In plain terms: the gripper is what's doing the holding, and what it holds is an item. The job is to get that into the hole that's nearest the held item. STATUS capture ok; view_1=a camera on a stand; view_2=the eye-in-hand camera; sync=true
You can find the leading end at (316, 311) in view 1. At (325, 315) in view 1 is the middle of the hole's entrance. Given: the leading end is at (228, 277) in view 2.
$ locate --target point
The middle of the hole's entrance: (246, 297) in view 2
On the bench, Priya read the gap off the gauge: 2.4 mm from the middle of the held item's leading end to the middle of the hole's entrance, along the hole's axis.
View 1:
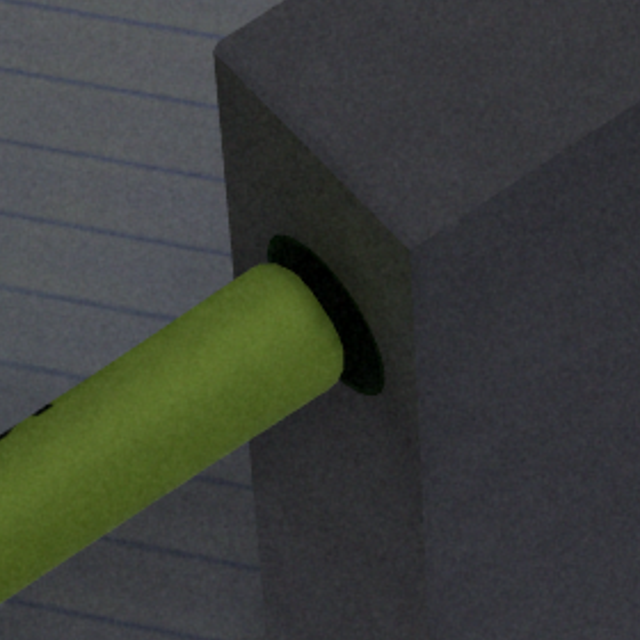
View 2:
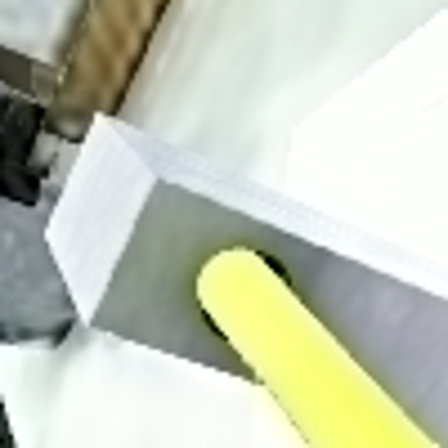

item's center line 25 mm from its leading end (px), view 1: (43, 489)
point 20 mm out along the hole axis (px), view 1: (117, 451)
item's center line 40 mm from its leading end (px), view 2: (350, 428)
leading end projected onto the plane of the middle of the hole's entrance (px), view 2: (224, 272)
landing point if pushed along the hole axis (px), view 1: (341, 295)
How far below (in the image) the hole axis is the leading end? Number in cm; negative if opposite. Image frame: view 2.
-0.44
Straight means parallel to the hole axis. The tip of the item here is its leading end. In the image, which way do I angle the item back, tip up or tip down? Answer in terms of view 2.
Tip down
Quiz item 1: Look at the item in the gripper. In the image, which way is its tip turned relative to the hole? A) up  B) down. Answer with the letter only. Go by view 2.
A
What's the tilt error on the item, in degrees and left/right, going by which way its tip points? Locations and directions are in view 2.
4° left
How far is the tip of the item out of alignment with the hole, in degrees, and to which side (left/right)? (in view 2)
4 degrees, left
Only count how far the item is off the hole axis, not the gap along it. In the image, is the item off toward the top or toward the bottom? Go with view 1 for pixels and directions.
Top
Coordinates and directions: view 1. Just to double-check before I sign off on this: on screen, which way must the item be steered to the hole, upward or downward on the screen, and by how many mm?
Downward, 0.7 mm
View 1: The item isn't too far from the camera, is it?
No, it isn't.
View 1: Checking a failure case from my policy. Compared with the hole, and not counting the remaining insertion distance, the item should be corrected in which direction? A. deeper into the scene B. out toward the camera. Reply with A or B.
A
